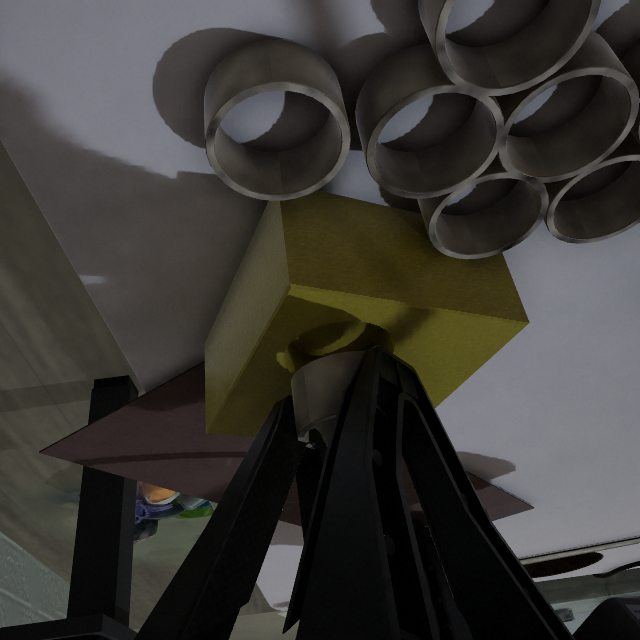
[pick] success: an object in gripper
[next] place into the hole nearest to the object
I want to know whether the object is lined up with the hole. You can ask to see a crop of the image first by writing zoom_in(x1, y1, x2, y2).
zoom_in(230, 250, 440, 460)
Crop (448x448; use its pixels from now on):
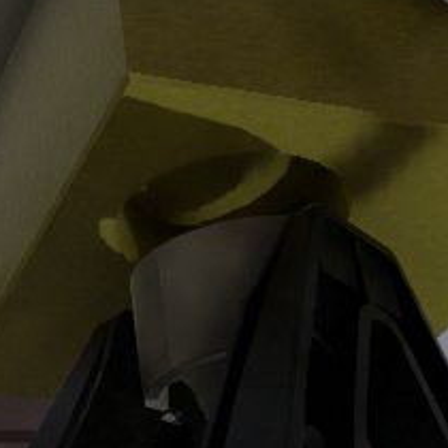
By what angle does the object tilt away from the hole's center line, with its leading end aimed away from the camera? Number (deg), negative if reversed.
-6
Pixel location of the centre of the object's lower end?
(249, 270)
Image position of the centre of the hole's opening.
(233, 221)
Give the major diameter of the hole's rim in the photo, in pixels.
239
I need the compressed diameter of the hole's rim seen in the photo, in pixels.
125
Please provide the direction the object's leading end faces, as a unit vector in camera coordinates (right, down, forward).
[-0.12, -0.86, 0.49]
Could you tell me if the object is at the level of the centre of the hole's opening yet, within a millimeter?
no
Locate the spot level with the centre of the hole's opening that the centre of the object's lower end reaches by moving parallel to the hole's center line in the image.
(240, 218)
